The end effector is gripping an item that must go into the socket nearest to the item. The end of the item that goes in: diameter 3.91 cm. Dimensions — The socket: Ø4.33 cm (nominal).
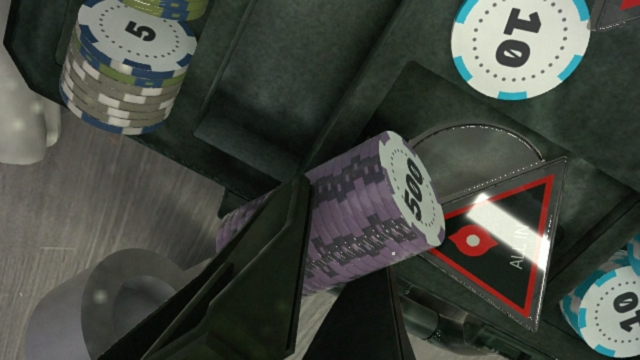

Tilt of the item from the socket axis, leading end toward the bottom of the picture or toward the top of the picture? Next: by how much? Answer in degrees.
1° up

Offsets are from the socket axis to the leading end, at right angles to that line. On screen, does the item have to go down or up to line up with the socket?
Down

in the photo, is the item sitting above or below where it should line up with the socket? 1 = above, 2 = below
1

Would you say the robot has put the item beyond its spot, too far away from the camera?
No

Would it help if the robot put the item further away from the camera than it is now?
Yes

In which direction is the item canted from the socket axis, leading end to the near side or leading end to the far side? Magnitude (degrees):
3° to the far side

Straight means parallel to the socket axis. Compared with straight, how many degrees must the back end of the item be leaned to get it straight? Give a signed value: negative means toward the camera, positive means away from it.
+3°
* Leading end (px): (254, 260)
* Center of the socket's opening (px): (154, 324)
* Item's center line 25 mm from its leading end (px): (308, 235)
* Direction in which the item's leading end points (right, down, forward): [-0.79, 0.41, 0.46]
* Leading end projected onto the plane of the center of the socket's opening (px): (136, 319)
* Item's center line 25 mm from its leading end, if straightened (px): (309, 232)
